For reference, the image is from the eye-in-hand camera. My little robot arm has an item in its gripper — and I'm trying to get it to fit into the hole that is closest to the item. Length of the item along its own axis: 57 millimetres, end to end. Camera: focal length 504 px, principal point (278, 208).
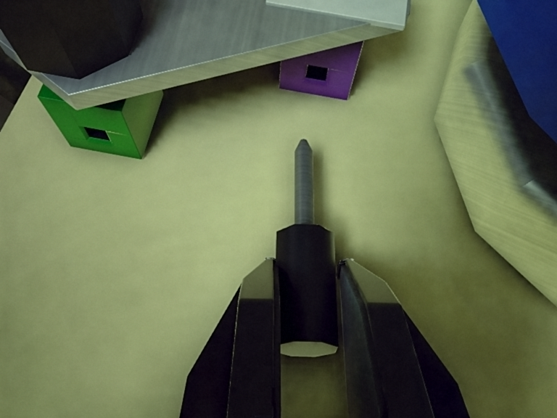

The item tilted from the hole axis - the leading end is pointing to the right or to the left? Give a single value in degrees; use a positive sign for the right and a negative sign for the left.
-10

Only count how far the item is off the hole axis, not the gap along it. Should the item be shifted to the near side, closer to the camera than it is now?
No

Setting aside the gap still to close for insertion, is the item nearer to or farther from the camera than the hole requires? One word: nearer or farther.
nearer

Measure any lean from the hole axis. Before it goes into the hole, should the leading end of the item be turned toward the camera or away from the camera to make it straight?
toward

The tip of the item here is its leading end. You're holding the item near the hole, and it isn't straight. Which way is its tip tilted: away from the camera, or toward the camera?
away
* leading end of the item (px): (303, 140)
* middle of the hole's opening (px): (316, 74)
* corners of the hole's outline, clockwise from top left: (306, 65), (327, 69), (325, 82), (305, 79)
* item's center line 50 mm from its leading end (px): (305, 318)
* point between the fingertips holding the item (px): (303, 280)
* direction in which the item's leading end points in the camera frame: [0.02, -0.88, 0.48]
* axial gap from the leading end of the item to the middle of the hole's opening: 24.7 mm
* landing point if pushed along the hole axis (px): (317, 69)
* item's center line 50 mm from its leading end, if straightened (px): (267, 319)
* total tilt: 11°
